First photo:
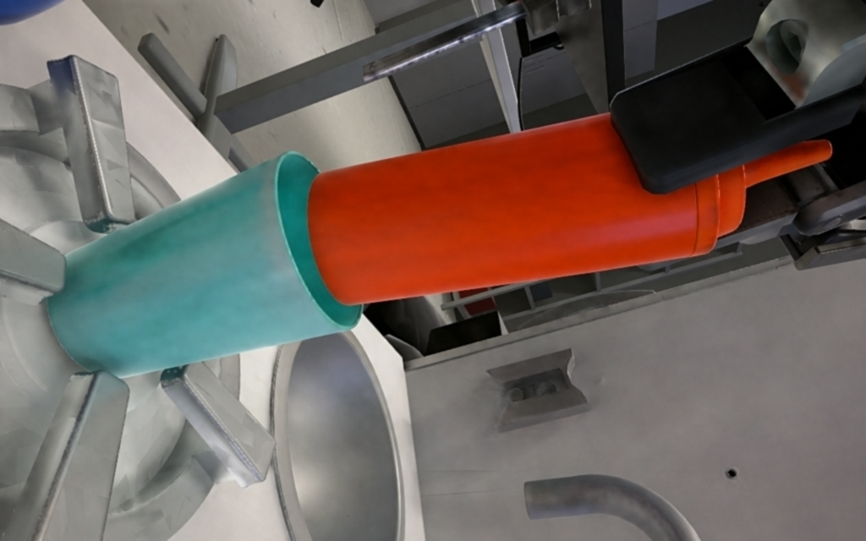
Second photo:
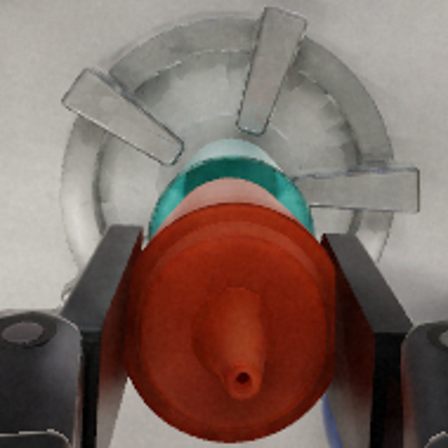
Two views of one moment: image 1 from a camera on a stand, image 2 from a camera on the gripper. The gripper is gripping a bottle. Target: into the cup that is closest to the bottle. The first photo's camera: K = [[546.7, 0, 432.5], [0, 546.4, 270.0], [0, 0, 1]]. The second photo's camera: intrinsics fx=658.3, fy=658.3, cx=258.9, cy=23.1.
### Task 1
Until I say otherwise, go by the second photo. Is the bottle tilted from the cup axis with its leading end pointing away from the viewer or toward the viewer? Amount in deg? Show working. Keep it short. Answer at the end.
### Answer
If it were straight, the bottle would be seen about 17° from end-on
It's seen about 8° from end-on
Its back end leans 17 - 8 = 9° toward the viewer, so its leading end points away from the viewer
Answer: away, 9 degrees

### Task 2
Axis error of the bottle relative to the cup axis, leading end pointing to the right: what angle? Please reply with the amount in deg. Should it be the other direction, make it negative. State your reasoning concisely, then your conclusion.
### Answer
Leading end at [229, 241]
50 mm back along its center line: [230, 276]
If it were straight, that would be at [230, 315]
The difference has a component of 1.1 px to the right
At about 4.92 px/mm, that's 1.1 / 4.92 = 0.2 mm
Its back end leans asin(0.2 / 50) = 0° that way
Answer: 0

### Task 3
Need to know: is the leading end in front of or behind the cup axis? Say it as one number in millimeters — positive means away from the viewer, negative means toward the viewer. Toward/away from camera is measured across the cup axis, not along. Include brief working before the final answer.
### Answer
The second photo: leading end at [229, 241], cup at [232, 239]
The first photo: leading end at [338, 239], cup at [325, 240]
Let g be the gap along the axis, d the offset away from the second photo's camera, and s the offset to the right in the second photo
s ≈ -0.7 mm
In the second photo it looks 0.5 mm out along the axis: 0.28 g + 0.96 d + 0.01 s = 0.5
In the first photo it looks 3.3 mm out along the axis: 0.94 g + 0.17 d - 0.29 s = 3.3
Solving: g = 3.4 mm, d = -0.5 mm
Answer: -0.5
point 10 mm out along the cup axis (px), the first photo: [360, 228]
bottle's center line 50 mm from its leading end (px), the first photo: [533, 204]
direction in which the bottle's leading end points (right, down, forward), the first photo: [-0.96, 0.15, 0.24]
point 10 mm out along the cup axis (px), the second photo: [232, 250]
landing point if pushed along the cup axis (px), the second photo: [229, 237]
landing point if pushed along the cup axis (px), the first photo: [326, 243]

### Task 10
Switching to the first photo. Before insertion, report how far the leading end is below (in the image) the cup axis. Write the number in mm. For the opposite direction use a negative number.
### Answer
0.7

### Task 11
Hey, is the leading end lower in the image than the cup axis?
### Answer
yes
